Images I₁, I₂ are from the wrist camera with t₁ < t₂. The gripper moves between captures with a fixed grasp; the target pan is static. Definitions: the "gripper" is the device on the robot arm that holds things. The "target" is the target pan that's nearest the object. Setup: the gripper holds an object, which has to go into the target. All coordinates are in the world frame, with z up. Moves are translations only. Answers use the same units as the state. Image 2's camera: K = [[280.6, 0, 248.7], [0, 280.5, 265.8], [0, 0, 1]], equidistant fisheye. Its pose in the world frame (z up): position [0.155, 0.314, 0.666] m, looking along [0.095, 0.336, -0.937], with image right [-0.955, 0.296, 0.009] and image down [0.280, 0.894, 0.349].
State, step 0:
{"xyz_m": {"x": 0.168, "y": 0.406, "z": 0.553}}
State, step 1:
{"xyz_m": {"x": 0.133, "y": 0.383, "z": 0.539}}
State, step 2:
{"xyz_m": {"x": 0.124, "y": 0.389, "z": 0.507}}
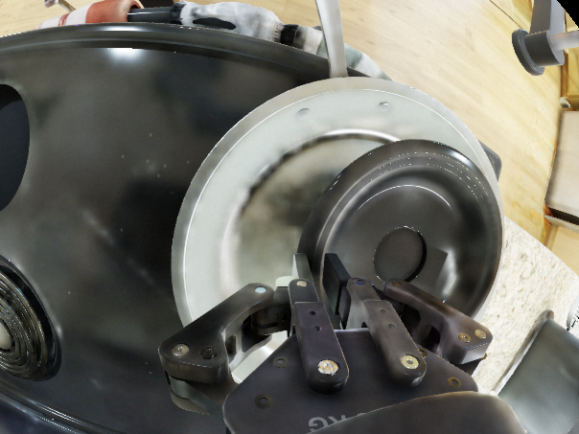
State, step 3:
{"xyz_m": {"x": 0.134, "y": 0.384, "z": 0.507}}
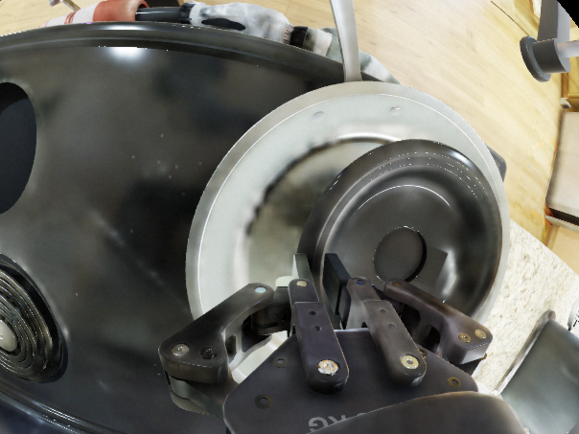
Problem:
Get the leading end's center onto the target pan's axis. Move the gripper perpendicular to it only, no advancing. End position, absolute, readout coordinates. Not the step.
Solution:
{"x": 0.147, "y": 0.400, "z": 0.507}
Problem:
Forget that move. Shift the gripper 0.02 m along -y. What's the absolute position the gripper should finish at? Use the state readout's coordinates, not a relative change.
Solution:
{"x": 0.134, "y": 0.364, "z": 0.507}
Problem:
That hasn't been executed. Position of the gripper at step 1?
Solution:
{"x": 0.133, "y": 0.383, "z": 0.539}
